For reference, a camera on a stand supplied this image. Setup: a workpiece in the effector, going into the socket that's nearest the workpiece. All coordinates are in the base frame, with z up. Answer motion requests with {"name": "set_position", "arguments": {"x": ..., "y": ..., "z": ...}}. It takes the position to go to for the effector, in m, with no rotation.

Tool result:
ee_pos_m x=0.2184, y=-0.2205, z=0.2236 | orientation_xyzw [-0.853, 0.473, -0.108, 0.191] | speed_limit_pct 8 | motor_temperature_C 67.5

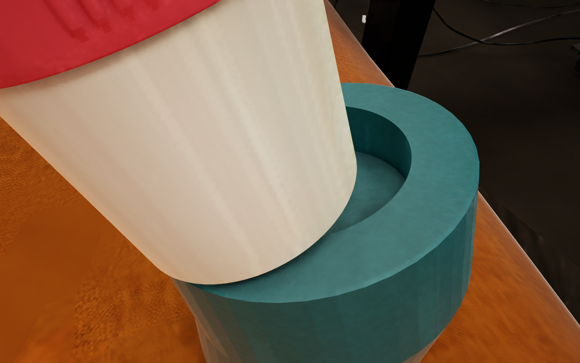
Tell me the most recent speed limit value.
8%
